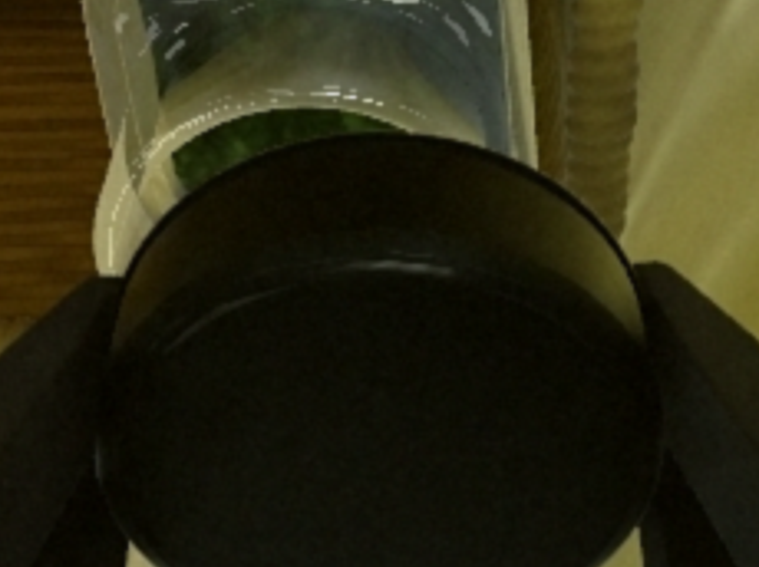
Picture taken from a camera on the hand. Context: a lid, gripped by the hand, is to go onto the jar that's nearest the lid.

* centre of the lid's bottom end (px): [380, 348]
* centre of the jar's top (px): [309, 266]
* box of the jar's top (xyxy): [91, 84, 525, 418]
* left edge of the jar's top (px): [89, 253]
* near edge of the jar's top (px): [317, 83]
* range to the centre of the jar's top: 11.7 cm
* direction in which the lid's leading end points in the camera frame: [-0.02, -0.52, 0.85]
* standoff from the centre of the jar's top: 8 mm
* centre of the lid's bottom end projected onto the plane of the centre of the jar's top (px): [382, 285]
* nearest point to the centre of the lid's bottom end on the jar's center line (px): [303, 328]
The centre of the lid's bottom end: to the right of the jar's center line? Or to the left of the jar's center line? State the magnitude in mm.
6 mm right
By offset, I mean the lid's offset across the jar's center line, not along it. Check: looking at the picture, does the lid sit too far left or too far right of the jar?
Too far right
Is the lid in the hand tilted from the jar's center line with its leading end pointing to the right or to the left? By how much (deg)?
1° left
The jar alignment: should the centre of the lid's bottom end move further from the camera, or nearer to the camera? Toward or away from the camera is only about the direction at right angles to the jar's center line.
nearer
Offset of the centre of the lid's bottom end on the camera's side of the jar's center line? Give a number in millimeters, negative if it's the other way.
-2
